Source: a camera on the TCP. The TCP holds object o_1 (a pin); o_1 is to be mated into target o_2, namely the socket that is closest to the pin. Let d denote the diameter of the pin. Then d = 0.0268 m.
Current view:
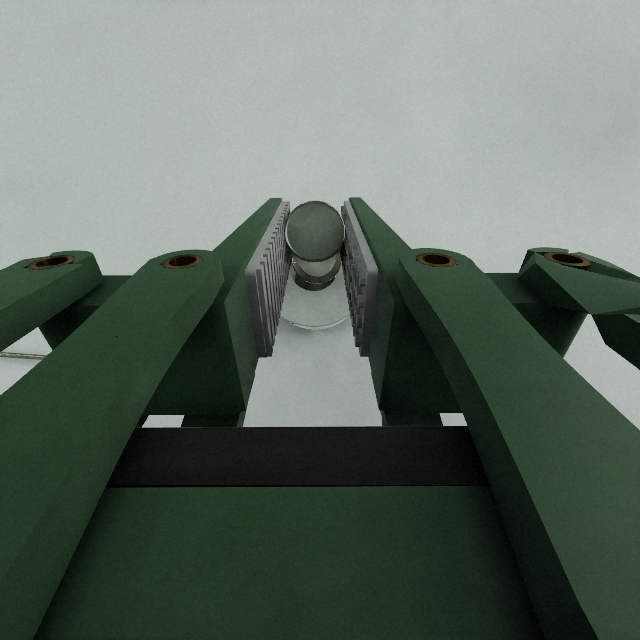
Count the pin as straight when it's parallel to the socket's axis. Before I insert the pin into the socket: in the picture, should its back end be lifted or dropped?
Lifted
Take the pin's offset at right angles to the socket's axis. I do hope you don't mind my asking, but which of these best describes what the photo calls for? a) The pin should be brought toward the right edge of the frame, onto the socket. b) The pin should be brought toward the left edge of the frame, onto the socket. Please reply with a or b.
b
